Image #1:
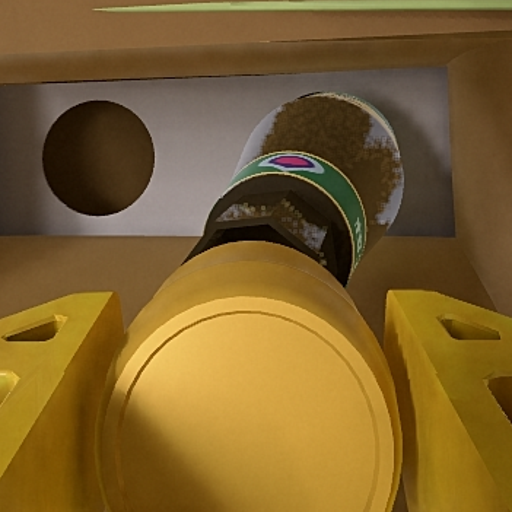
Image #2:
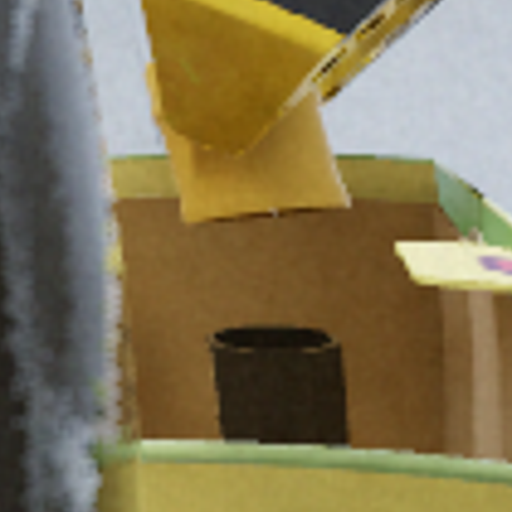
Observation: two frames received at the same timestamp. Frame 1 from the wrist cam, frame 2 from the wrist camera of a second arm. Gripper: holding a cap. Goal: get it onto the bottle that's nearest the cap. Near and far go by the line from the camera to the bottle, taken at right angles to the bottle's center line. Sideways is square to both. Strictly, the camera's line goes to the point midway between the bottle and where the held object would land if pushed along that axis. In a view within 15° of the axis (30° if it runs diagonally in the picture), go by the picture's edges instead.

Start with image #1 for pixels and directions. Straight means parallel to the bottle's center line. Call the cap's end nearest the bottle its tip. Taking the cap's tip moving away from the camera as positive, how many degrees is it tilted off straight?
10.5°

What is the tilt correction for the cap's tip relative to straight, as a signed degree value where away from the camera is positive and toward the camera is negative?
-10.5°

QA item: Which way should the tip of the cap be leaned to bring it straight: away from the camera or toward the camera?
The tip should be leaned 10.5° toward the camera.

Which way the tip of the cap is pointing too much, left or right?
It points too much to the left.

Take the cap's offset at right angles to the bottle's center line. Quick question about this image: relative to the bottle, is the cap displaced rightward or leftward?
It's displaced rightward.
